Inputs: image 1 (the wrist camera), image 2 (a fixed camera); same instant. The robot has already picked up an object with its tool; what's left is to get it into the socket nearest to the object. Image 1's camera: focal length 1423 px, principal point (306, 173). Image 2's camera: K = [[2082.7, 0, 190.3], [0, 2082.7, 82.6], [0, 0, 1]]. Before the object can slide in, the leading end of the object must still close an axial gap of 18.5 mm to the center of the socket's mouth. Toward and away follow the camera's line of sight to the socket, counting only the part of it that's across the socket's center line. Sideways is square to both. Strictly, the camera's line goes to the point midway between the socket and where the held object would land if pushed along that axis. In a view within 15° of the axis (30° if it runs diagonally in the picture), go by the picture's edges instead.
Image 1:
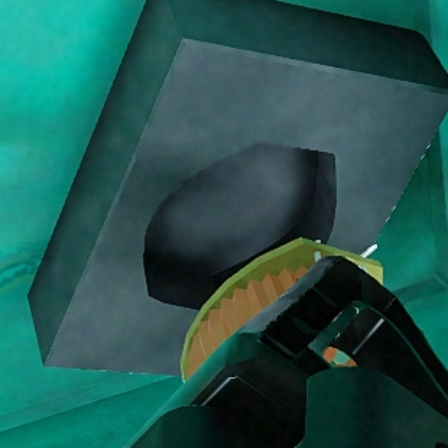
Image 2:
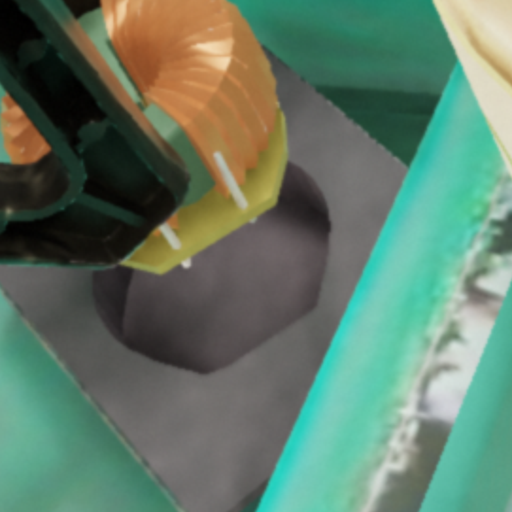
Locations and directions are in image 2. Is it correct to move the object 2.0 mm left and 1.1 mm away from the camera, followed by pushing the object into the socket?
Yes. It's already straight, so go ahead.

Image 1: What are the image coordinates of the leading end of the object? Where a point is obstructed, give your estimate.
(280, 322)

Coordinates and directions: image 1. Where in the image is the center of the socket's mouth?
(241, 232)

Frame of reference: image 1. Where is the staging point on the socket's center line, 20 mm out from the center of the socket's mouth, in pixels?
(276, 321)

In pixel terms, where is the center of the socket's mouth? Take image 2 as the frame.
(208, 251)

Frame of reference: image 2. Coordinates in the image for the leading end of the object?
(167, 153)

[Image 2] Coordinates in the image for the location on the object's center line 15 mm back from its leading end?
(114, 69)

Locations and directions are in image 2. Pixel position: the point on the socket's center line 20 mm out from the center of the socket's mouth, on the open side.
(144, 149)

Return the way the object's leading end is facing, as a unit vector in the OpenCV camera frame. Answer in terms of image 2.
[0.38, 0.64, 0.66]

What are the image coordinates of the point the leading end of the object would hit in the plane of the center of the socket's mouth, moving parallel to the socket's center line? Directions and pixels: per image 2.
(226, 248)

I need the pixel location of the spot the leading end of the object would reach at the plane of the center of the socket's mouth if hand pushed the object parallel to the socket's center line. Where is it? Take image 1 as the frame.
(247, 240)

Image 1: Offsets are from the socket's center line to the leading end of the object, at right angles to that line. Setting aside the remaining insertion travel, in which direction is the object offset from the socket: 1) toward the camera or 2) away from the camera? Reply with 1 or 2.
2

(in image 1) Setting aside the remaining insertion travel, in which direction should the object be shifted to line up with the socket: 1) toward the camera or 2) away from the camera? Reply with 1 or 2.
1
